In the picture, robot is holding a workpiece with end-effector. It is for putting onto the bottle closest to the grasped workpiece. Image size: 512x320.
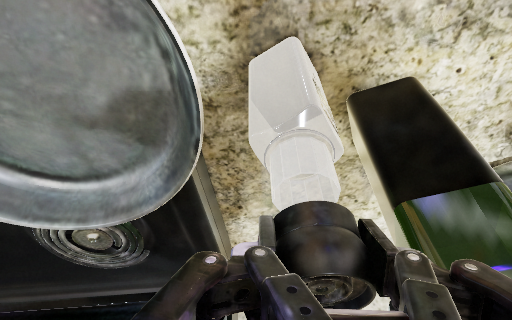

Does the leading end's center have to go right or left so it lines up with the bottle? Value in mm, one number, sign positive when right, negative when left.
-0.3
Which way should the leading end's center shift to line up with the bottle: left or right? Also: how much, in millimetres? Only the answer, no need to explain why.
Left, 0.3 mm
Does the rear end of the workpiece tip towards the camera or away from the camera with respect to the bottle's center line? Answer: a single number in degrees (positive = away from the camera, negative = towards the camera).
0
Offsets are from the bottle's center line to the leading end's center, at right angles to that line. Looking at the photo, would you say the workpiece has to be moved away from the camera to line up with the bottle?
No
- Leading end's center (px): [312, 227]
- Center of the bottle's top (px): [305, 195]
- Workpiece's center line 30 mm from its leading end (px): [320, 279]
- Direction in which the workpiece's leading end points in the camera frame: [0.00, -0.68, 0.74]
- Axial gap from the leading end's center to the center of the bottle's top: 21.5 mm
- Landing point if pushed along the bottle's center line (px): [306, 197]
